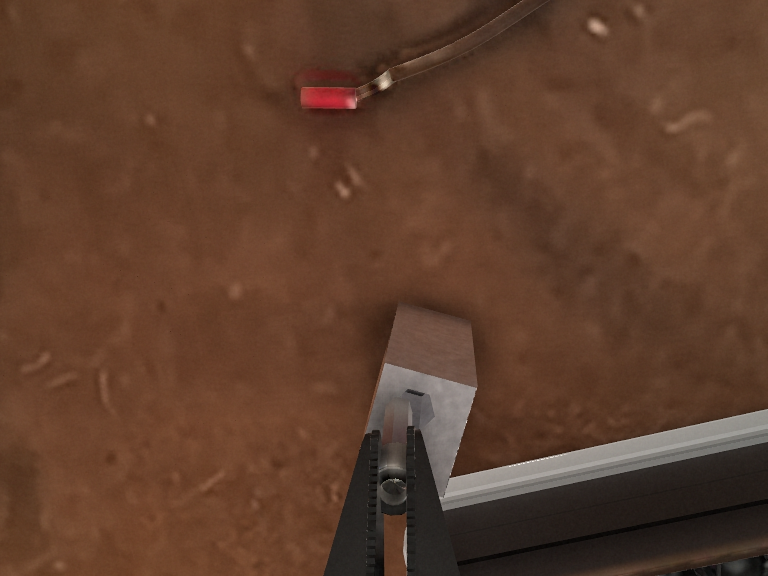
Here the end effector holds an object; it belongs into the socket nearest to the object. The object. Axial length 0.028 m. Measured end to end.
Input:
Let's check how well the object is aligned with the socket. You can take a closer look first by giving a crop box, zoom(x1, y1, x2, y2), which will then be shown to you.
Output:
zoom(310, 340, 490, 520)
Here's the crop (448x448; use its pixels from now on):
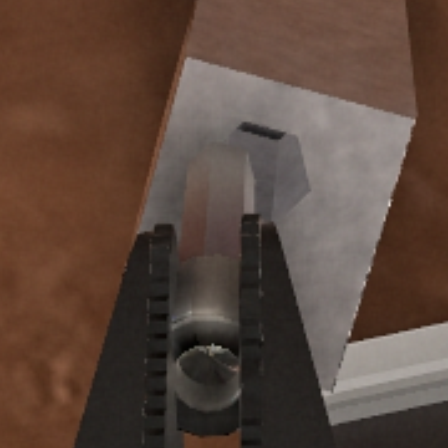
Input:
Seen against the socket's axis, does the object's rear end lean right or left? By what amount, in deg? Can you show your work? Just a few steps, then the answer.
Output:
Leading end at [221, 172]
20 mm back along its center line: [213, 307]
If it were straight, that would be at [200, 302]
The difference has a component of 13.0 px right
At about 17.58 px/mm, that's 13.0 / 17.58 = 0.7 mm
Its rear end leans asin(0.7 / 20) = 2° that way, so its leading end points left
=> Right, 2 degrees
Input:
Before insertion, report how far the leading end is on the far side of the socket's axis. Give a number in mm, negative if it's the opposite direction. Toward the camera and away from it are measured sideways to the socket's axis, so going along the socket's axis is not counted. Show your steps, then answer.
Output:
Leading end at [221, 172], socket at [257, 175]
Gap along the axis ≈ 1.7 mm
Pushed straight in, it lands at [223, 162]
Its miss has a component of 7.6 px towards the camera
Scale that way ≈ 13.92 px/mm
Offset = 7.6 / 13.92 = 0.5 mm
=> -0.5
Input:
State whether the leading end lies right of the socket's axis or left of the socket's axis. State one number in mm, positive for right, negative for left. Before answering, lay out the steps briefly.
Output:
Leading end at [221, 172], socket at [257, 175]
Gap along the axis ≈ 1.7 mm
Pushed straight in, it lands at [223, 162]
Its miss has a component of 35.7 px left
Scale that way ≈ 14.84 px/mm
Offset = 35.7 / 14.84 = 2.4 mm
=> -2.4
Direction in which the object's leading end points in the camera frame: [0.04, -0.24, 0.97]
